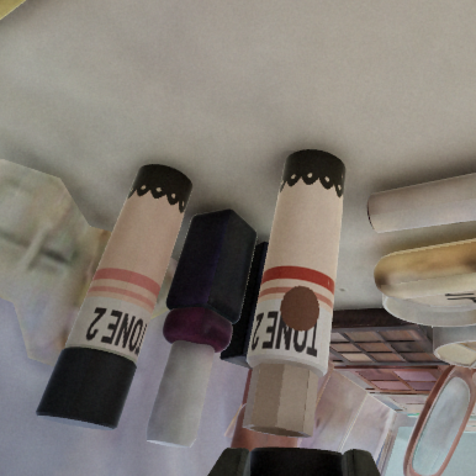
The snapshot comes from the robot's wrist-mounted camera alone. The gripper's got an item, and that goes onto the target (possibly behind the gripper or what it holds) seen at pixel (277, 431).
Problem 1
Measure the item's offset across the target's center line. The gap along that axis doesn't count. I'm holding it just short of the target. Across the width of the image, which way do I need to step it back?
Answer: To the left.
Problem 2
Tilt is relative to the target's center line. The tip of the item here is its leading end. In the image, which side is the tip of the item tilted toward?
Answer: Left
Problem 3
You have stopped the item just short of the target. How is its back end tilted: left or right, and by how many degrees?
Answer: Right, 5°
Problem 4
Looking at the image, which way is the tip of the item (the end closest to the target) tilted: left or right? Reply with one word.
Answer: left
